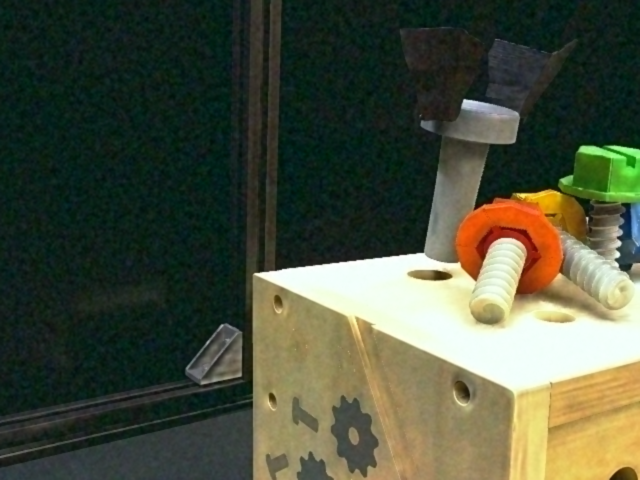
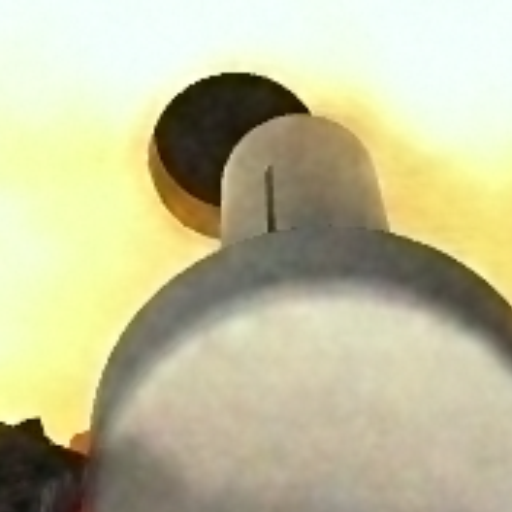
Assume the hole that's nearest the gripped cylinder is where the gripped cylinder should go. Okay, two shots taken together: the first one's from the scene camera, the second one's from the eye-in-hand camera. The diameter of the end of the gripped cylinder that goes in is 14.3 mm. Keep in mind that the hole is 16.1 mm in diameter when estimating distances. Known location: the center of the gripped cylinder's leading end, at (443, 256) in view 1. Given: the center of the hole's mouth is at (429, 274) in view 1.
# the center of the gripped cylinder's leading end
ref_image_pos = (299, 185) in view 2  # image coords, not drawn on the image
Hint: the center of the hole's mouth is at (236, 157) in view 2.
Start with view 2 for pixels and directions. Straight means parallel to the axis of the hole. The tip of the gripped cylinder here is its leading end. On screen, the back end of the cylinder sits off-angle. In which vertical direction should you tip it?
Up
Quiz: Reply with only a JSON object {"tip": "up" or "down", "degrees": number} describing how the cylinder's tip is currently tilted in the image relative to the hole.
{"tip": "up", "degrees": 8}
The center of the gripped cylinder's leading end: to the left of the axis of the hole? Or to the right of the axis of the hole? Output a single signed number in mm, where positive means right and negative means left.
5.7
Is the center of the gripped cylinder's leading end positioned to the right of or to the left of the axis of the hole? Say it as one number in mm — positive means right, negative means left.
5.7
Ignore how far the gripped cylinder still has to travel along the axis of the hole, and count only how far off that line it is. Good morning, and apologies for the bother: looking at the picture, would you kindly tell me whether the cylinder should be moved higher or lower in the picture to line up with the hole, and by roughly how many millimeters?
Higher, by 1.1 mm
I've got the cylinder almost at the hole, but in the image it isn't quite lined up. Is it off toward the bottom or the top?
bottom
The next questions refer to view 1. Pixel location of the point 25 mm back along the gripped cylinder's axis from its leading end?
(456, 190)
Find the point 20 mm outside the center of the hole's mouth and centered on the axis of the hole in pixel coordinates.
(433, 219)
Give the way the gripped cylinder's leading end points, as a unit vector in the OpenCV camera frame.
[-0.14, 0.95, 0.29]
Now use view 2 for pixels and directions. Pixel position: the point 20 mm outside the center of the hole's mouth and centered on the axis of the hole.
(236, 215)
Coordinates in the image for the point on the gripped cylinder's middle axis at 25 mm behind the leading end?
(311, 309)
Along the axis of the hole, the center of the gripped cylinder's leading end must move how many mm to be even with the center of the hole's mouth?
6.1 mm
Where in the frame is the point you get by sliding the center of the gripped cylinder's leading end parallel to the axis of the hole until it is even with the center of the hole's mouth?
(297, 168)
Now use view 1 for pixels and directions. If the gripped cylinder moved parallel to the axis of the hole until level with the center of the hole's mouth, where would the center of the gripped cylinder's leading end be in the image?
(442, 273)
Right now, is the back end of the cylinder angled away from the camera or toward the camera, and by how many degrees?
Toward the camera, 5 degrees
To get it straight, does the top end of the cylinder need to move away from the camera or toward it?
Away
